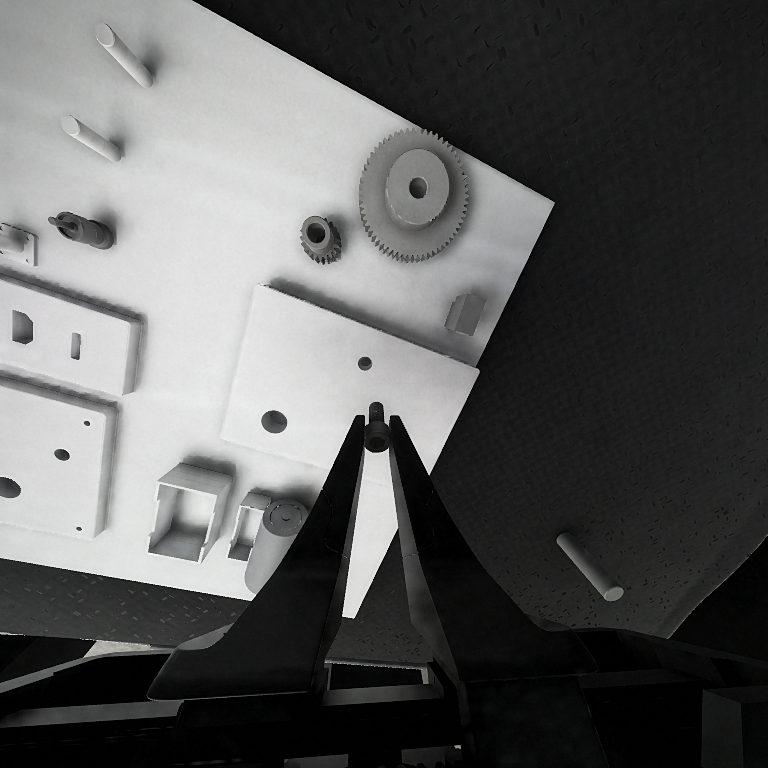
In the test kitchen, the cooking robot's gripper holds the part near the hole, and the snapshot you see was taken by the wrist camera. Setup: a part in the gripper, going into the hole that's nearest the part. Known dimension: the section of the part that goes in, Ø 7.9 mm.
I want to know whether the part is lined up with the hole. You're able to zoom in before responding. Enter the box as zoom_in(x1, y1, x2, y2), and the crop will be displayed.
zoom_in(320, 310, 440, 430)
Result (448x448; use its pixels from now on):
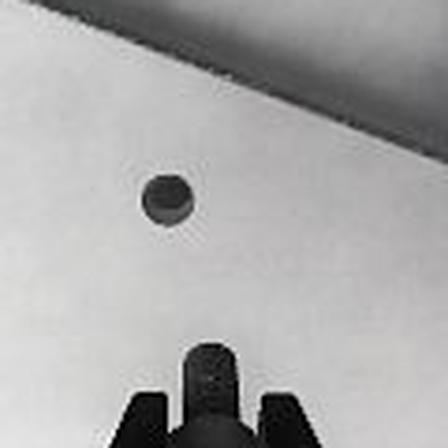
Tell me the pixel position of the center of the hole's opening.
(168, 200)
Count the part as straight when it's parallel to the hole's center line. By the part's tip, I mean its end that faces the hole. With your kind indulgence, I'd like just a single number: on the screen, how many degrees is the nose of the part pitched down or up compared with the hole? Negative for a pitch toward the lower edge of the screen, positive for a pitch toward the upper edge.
+12°
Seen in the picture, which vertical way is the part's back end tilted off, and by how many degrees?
Down, 12°
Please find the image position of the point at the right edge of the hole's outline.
(194, 200)
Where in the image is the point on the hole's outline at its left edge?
(142, 200)
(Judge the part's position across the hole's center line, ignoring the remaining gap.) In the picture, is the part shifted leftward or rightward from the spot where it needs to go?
It's shifted rightward.
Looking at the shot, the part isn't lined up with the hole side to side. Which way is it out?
Right
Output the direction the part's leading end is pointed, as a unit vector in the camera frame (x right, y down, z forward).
[-0.05, -0.47, 0.88]
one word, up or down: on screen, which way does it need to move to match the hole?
up
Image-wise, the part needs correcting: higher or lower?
Higher
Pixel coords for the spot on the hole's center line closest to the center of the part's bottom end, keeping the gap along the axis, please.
(167, 238)
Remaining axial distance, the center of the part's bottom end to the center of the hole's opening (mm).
Unclear when looking along the axis: roughly 22 to 38 mm. A look from the side would settle it.
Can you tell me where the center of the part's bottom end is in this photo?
(209, 362)
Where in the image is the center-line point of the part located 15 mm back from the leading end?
(211, 426)
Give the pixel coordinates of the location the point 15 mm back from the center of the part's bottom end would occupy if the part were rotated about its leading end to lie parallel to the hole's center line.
(214, 404)
